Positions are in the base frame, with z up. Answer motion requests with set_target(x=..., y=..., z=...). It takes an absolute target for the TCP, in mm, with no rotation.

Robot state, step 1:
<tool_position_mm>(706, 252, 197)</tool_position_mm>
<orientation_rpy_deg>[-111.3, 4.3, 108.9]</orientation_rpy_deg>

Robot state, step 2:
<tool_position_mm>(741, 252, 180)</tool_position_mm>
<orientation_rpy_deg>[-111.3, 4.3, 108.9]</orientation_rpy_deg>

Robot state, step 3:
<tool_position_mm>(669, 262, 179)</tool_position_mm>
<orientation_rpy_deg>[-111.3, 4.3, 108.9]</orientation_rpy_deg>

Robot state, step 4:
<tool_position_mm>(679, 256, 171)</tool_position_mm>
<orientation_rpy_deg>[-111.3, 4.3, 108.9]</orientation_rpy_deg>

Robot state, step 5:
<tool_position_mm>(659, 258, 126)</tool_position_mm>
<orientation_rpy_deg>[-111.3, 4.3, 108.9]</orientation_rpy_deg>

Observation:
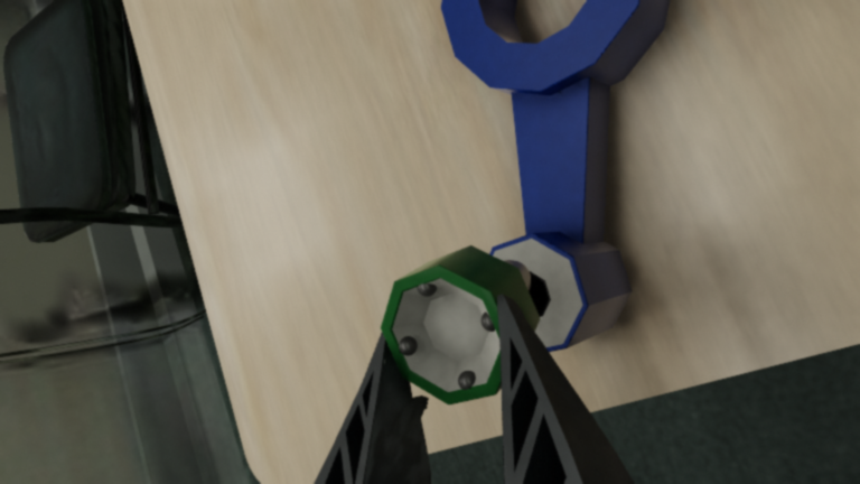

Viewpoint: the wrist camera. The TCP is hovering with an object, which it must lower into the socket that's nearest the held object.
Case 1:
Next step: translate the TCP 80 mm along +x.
set_target(x=739, y=258, z=126)
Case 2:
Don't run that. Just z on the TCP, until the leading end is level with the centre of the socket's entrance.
set_target(x=659, y=258, z=109)
